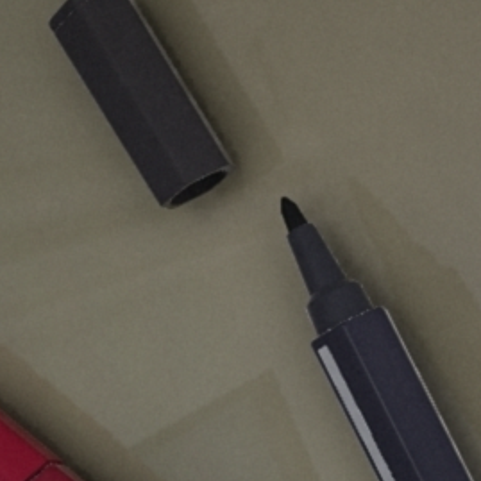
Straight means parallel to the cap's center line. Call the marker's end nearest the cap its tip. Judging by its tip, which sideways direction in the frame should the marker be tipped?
Left
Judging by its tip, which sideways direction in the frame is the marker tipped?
Right
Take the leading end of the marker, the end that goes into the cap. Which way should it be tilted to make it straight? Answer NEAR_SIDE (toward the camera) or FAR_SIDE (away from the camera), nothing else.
NEAR_SIDE
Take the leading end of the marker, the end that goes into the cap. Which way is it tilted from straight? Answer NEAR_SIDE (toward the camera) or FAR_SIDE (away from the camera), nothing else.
FAR_SIDE
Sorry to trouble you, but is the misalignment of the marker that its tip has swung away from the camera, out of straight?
Yes
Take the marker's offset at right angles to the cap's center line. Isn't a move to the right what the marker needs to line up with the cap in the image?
No
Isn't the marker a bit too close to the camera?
Yes
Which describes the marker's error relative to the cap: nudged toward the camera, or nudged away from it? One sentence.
It's nudged toward the camera.
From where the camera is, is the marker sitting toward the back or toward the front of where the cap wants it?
front
